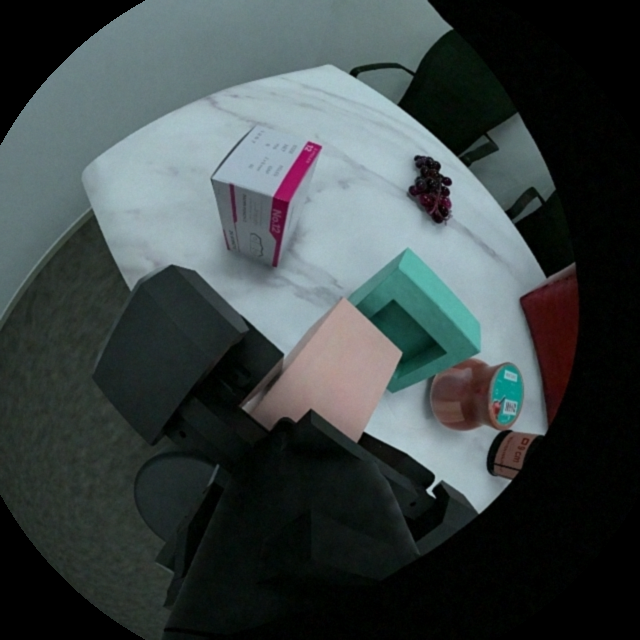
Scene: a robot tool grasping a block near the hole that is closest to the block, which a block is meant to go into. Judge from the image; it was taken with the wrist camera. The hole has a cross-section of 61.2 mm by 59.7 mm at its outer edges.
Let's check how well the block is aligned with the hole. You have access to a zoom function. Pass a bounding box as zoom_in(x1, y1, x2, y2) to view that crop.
zoom_in(210, 170, 500, 460)
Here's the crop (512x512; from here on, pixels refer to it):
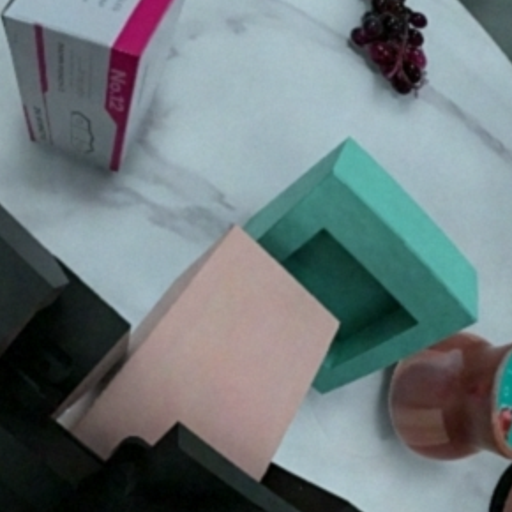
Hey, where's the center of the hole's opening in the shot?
[327, 308]
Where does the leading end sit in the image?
[252, 298]
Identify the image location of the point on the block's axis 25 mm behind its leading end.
[225, 339]
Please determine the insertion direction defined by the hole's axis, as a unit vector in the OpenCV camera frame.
[0.46, -0.59, 0.67]
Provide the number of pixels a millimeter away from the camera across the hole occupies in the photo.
1.6
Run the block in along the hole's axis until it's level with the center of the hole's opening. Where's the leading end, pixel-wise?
[261, 283]
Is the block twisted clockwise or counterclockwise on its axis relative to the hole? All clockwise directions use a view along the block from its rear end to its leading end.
Clockwise
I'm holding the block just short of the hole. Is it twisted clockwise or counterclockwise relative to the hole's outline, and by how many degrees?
Clockwise, 2 degrees.
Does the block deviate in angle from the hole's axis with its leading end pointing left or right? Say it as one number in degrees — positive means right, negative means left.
+3
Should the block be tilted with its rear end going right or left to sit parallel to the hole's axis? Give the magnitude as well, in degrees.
Right, 3°
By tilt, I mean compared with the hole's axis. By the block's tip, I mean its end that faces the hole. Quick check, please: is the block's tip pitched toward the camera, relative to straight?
Yes
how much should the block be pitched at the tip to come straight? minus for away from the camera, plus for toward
-6°
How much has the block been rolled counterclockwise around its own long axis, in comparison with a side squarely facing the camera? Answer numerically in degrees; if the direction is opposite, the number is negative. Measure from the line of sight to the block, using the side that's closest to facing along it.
-16
